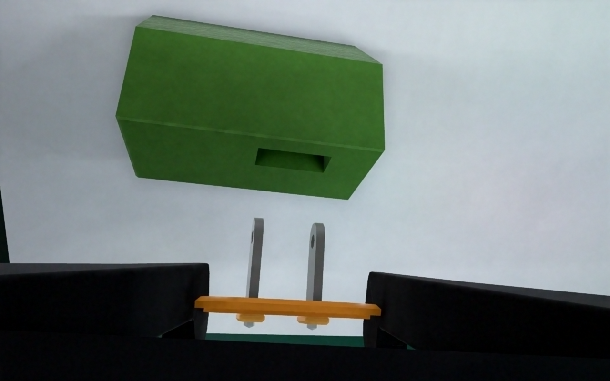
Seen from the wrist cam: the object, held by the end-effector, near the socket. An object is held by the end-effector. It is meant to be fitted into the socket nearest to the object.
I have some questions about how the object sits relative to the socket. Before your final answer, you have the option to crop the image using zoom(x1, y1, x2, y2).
zoom(70, 0, 450, 380)
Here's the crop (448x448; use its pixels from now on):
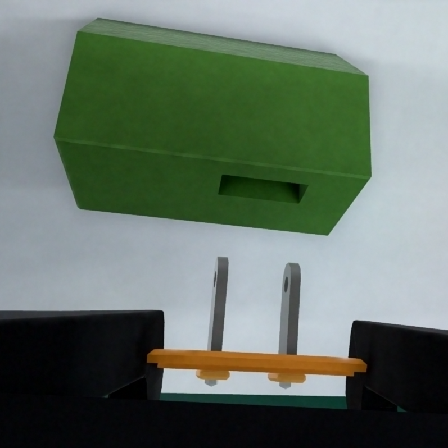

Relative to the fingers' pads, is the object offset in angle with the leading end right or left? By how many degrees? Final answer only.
Left, 1 deg

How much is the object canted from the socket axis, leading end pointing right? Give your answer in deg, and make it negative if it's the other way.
0

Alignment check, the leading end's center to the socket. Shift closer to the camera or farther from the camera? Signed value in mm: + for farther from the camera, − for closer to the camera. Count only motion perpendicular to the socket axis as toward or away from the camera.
+10

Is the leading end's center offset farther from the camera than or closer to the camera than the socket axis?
Closer

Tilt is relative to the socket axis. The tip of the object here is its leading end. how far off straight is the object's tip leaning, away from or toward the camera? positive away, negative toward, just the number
-8°

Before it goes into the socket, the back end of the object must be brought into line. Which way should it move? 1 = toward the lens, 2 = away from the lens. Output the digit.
1

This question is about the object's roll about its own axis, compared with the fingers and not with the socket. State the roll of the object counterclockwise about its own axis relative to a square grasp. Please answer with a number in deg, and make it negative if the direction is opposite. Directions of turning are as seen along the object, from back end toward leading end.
-10

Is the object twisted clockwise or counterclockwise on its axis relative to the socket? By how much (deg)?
Clockwise, 2 deg
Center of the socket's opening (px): (262, 189)
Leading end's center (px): (257, 260)
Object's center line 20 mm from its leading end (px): (251, 381)
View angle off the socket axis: 64 deg
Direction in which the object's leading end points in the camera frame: [0.04, -0.97, 0.25]
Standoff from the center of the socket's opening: 19 mm
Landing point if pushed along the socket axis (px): (262, 164)
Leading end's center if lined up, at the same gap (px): (257, 278)
